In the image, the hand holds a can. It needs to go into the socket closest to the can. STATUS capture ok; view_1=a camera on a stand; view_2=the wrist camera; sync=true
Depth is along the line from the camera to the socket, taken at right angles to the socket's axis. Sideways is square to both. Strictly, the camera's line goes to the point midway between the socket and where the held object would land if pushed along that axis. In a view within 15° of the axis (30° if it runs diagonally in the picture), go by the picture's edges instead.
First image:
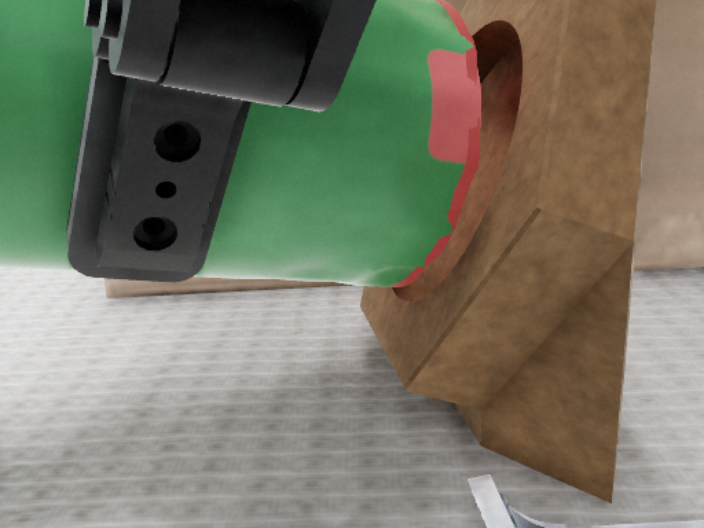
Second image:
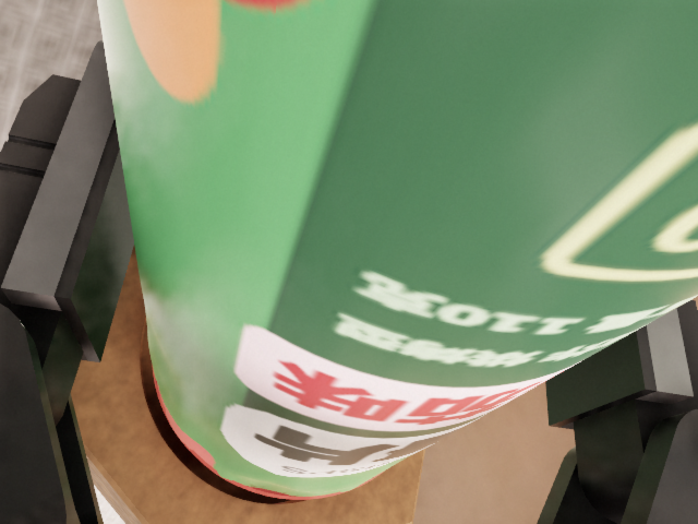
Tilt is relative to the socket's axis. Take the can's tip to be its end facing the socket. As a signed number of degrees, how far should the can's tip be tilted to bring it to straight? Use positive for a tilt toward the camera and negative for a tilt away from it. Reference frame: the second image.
+11°
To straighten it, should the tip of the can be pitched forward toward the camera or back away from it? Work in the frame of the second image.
The tip should be pitched forward toward the camera.
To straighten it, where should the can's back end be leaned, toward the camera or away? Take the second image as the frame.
It should be leaned away from the camera.
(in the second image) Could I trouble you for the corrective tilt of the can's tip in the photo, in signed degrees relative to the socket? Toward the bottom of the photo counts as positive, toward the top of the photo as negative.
-13°
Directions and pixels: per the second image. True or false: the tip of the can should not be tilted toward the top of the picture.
False
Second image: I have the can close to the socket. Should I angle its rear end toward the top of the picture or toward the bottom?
Bottom
